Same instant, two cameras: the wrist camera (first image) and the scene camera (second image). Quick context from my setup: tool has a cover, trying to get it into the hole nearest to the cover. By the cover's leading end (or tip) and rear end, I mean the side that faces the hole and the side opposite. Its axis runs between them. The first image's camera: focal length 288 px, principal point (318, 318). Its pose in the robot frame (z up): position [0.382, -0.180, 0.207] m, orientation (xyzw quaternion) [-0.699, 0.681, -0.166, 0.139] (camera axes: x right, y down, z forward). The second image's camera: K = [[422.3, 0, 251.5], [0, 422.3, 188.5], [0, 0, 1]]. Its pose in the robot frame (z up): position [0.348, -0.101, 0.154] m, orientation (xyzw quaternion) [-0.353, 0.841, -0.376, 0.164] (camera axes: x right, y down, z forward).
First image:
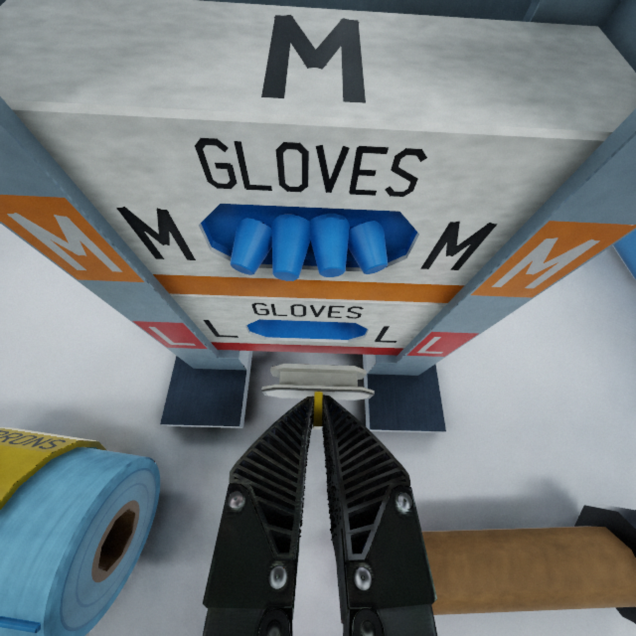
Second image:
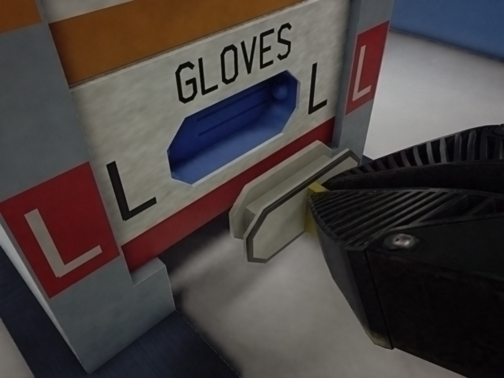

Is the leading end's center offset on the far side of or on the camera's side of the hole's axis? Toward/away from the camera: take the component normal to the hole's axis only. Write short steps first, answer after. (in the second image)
The second image: leading end at (281, 188), hole at (241, 127)
The first image: leading end at (318, 370), hole at (307, 331)
Let g be the gap along the axis, d the offset away from the second image's camera, and s the offset downward in the second image
s ≈ 10.7 mm
In the second image it looks 23.2 mm out along the axis: 0.78 g + 0.62 d - 0.03 s = 23.2
In the first image it looks 6.8 mm across the axis (right is positive): 0.68 d - 0.73 s = 6.8
Solving: g = 13.1 mm, d = 21.5 mm
Answer: Far side
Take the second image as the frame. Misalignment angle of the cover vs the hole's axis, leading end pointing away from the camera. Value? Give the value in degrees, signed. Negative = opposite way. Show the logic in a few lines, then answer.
Leading end at (281, 188)
10 mm back along its center line: (302, 202)
If it were straight, that would be at (302, 202)
The difference has a component of 0.1 px towards the camera
At about 1.29 px/mm, that's 0.1 / 1.29 = 0.1 mm
Its rear end leans asin(0.1 / 10) = 1° that way, so its leading end points away from the camera
Answer: 1
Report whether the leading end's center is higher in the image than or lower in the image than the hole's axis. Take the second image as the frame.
Lower
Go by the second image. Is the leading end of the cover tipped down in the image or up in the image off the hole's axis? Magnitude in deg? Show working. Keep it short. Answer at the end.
Leading end at (281, 188)
10 mm back along its center line: (302, 202)
If it were straight, that would be at (302, 202)
The difference has a component of 0.1 px down in the image
At about 2.91 px/mm, that's 0.1 / 2.91 = 0.0 mm
Its rear end leans asin(0.0 / 10) = 0° that way
Answer: 0 deg
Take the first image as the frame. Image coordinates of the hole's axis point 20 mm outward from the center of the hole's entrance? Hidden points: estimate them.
(305, 372)
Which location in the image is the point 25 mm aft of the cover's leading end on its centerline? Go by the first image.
(317, 419)
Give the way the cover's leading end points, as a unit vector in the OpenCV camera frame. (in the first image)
[0.02, -0.91, 0.42]
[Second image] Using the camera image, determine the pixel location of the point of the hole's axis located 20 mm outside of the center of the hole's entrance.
(285, 152)
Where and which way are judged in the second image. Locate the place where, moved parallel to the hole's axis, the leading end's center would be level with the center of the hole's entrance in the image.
(255, 172)
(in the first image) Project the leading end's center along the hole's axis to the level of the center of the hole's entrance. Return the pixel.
(318, 347)
